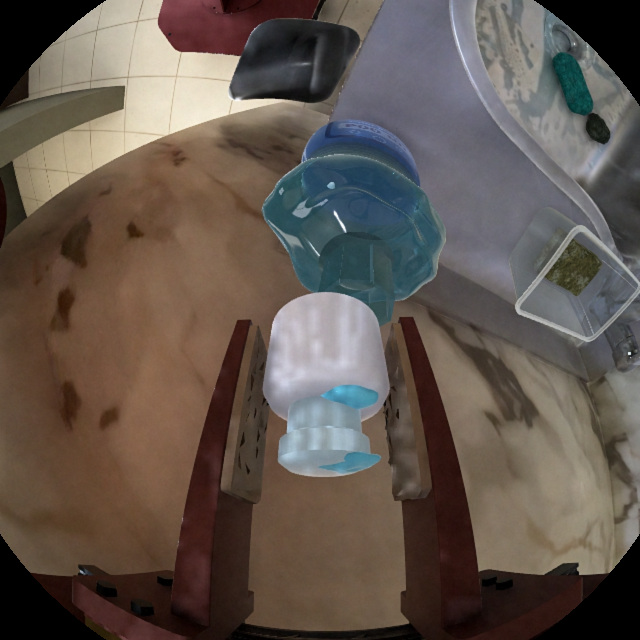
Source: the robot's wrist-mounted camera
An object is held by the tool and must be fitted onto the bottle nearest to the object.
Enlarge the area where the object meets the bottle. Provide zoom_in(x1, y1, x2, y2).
zoom_in(180, 250, 460, 530)
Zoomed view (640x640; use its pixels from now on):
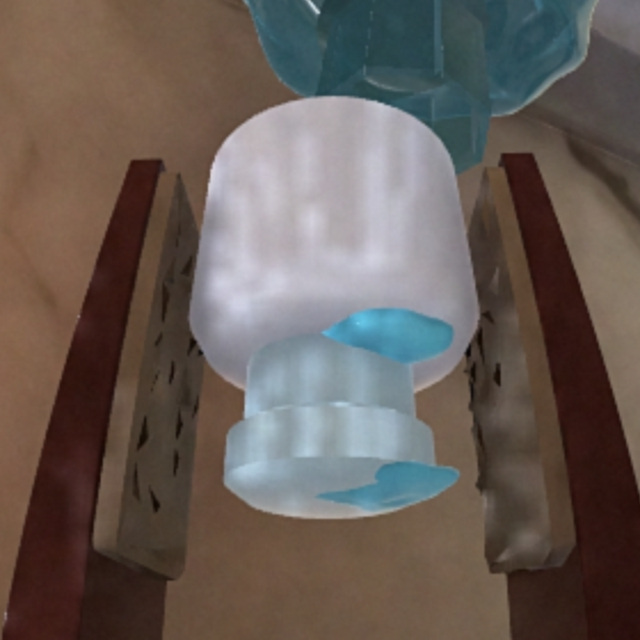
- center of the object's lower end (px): (332, 193)
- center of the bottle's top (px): (401, 133)
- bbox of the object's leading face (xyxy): [210, 96, 454, 265]
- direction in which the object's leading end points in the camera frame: [0.00, -0.70, 0.72]
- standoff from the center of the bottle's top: 12.0 mm
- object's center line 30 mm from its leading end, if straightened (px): (295, 425)
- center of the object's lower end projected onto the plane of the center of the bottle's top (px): (343, 125)

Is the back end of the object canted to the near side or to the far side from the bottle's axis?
near side

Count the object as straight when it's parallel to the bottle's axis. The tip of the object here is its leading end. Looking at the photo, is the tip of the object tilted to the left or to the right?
To the left.

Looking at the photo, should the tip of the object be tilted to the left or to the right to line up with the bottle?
To the right.

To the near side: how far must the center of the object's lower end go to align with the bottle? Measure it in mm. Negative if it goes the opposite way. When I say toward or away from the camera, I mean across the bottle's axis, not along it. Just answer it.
-0.4

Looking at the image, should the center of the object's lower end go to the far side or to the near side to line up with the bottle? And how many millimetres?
far side, 0.4 mm

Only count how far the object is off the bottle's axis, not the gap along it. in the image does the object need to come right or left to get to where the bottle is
right
